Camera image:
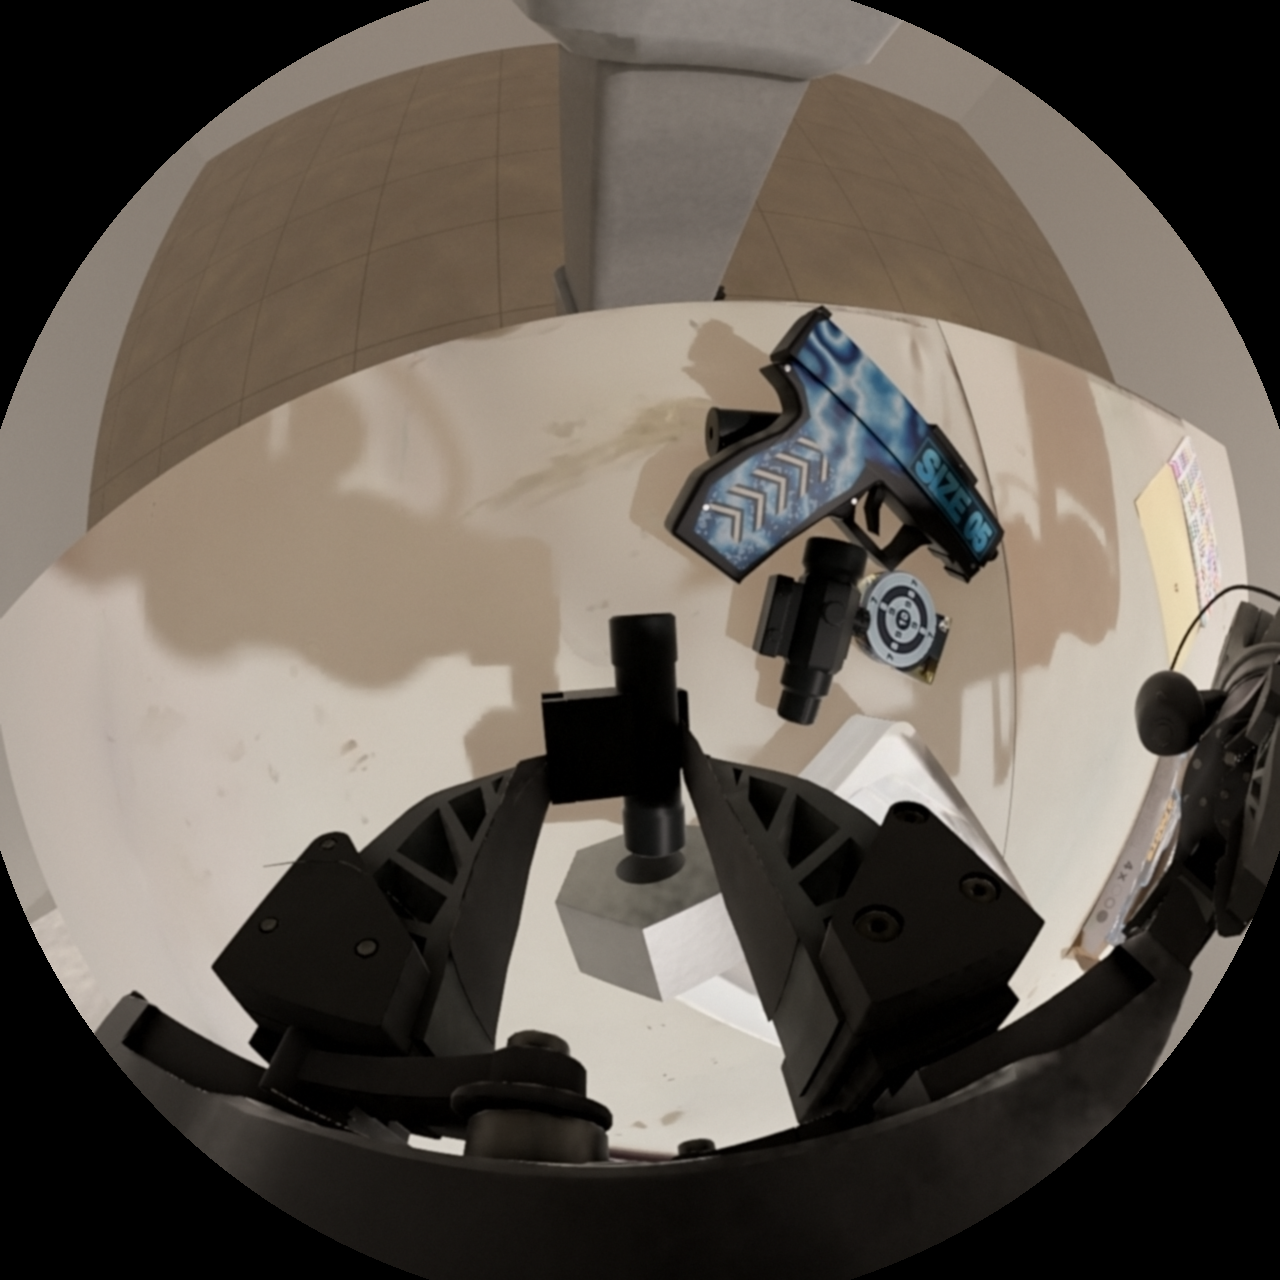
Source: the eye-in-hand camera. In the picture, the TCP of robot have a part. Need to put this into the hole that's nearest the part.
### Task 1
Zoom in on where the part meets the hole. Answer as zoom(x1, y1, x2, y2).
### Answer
zoom(480, 590, 880, 990)
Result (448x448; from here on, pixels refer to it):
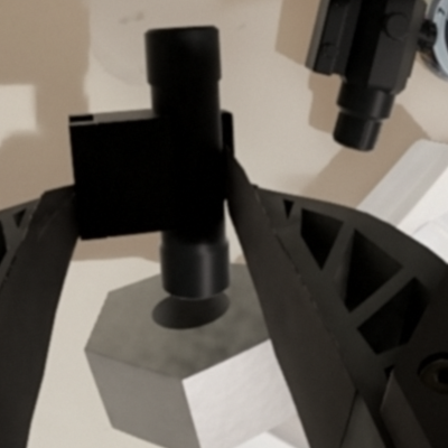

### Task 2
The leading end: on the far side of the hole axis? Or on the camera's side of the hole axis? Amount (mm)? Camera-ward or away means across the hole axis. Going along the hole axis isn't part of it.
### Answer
camera's side, 5 mm

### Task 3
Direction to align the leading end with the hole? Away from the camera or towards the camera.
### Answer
away

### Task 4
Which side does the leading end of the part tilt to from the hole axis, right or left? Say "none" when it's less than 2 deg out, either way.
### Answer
left

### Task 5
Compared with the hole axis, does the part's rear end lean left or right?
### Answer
right
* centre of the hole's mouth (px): (190, 307)
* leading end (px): (196, 285)
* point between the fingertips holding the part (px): (153, 177)
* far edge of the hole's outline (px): (187, 289)
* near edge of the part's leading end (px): (200, 301)
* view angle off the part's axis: 62 deg
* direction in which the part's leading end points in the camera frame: [0.06, 1.00, 0.04]

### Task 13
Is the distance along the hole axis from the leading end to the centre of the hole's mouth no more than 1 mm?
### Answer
no
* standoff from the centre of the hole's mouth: 9 mm
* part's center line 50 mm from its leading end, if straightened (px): (155, 92)
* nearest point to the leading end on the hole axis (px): (184, 278)
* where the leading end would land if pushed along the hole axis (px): (203, 315)
